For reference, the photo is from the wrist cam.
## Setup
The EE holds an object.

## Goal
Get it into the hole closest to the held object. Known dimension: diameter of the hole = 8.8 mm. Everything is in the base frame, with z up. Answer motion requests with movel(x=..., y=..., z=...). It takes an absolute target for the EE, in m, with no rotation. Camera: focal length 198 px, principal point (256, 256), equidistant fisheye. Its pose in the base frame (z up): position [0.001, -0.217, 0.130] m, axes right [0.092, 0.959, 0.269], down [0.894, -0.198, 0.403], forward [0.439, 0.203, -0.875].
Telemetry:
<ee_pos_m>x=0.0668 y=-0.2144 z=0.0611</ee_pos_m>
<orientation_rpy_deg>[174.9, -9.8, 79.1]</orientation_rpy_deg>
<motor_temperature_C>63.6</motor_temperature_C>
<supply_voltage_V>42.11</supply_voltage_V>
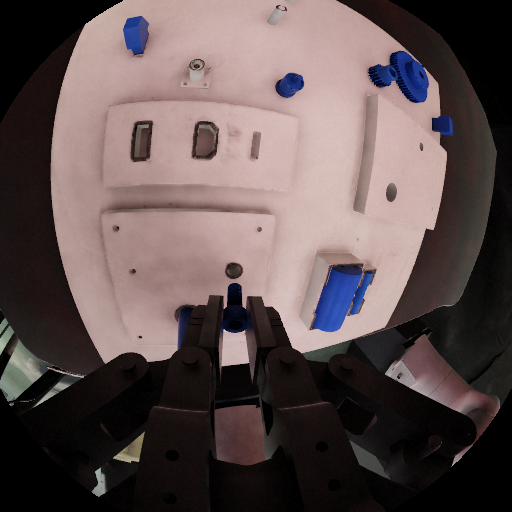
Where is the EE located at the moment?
x=0.0668 y=-0.2144 z=0.0611

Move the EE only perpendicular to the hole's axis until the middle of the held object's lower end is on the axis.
movel(x=0.0671, y=-0.2114, z=0.0611)

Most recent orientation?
[174.9, -9.8, 79.1]
